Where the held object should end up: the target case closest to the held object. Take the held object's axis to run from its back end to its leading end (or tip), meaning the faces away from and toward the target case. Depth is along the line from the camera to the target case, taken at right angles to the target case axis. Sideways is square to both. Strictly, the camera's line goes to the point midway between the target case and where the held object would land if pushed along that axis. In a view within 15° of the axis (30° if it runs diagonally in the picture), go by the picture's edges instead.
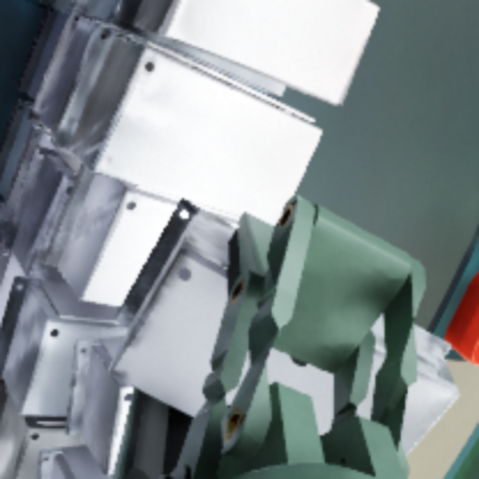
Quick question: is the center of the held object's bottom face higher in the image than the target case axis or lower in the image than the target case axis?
Higher
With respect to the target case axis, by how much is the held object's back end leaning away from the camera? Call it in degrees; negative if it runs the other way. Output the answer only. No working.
-31
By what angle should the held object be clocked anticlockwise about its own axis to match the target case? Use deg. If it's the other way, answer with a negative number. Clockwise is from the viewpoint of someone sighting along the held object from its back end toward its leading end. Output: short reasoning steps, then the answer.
Across its leading end, its midline runs from (145, 261) to (409, 398)
Matched to the target case, that would run from (143, 265) to (411, 395)
So it's rolled about 2° clockwise
Final answer: 2
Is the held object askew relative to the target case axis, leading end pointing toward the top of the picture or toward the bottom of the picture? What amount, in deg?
22° up
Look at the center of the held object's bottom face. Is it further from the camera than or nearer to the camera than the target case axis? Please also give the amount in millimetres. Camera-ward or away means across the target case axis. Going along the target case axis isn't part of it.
9.8 mm nearer
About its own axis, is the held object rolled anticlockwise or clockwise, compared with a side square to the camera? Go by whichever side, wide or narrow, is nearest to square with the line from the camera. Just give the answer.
Clockwise
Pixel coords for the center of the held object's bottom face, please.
(284, 336)
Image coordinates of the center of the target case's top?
(199, 270)
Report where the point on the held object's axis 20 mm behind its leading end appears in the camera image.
(283, 366)
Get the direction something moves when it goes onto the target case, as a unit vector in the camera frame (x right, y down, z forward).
[-0.50, -0.31, 0.81]
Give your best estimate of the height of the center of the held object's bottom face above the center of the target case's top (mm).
68.4
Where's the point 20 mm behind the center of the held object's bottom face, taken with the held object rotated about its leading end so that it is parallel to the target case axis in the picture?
(319, 366)
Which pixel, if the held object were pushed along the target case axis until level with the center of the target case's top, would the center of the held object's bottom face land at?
(190, 254)
